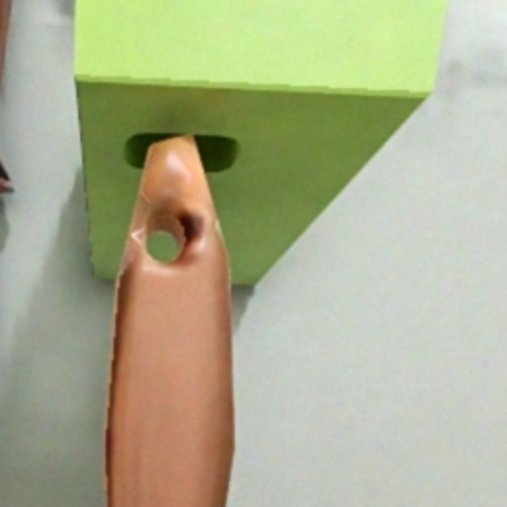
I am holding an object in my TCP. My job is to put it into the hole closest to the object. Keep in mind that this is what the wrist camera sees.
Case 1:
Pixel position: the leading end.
[179, 139]

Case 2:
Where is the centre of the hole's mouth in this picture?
[180, 153]

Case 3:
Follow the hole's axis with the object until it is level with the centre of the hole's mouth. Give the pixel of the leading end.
[181, 117]

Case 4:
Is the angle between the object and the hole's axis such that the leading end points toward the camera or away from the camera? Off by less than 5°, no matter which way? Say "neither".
neither

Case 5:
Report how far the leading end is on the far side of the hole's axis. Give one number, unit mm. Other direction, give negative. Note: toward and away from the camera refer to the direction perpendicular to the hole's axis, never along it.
-11.2

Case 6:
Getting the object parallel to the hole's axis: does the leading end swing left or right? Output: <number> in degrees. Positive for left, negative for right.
0

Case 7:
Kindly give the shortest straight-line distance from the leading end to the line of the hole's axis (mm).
11.2 mm
